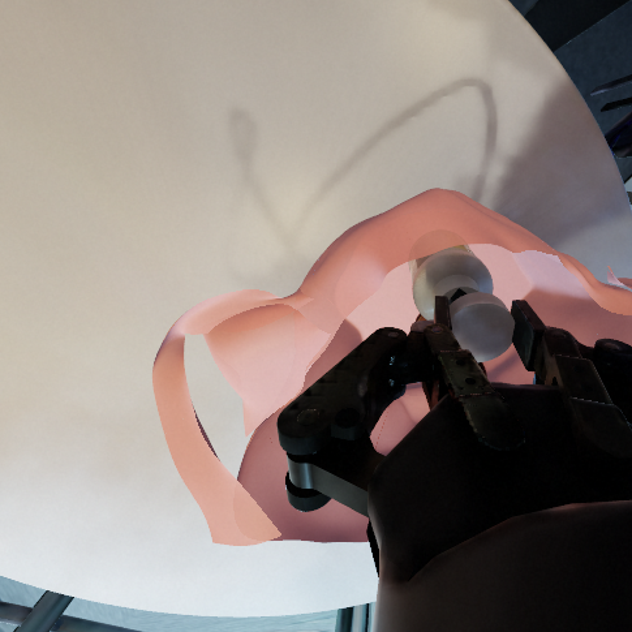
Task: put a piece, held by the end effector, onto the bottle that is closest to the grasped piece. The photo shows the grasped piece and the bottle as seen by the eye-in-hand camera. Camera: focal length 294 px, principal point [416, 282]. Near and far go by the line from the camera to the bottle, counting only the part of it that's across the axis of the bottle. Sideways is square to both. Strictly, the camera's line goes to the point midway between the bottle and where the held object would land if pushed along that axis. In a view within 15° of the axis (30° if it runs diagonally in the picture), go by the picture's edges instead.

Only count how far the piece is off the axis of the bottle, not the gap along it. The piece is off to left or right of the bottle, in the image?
Right
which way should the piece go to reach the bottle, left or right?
left
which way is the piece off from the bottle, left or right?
right
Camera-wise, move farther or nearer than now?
Nearer
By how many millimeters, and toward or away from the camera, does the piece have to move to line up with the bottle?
5.7 mm toward the camera.
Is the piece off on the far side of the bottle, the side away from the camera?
Yes
